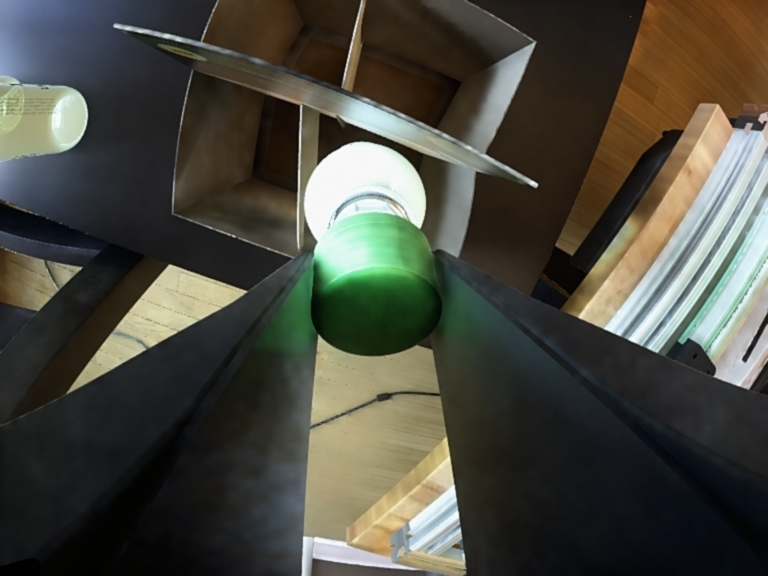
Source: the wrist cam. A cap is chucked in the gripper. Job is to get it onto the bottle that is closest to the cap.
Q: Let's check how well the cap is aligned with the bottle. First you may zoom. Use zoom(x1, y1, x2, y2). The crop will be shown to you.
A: zoom(270, 170, 480, 380)
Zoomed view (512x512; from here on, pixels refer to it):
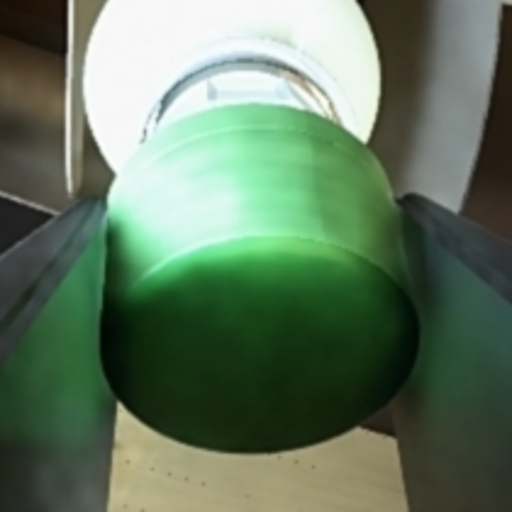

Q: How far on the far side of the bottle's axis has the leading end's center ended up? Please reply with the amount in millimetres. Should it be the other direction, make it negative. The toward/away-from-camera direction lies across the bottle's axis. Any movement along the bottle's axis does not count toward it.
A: 1

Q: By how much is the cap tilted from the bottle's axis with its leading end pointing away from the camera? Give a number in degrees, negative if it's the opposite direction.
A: -22

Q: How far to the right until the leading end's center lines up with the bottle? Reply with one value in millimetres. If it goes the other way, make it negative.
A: 0

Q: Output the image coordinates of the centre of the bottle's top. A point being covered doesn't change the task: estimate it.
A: [250, 200]

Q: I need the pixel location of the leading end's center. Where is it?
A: [249, 224]

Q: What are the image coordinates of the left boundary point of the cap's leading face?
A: [108, 242]

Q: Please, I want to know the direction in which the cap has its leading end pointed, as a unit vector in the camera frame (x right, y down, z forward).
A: [-0.08, -0.68, 0.73]

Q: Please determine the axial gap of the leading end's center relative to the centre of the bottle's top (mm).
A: 5

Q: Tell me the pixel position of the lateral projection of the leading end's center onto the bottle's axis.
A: [252, 216]

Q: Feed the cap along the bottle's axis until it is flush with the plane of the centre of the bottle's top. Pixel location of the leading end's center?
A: [247, 208]
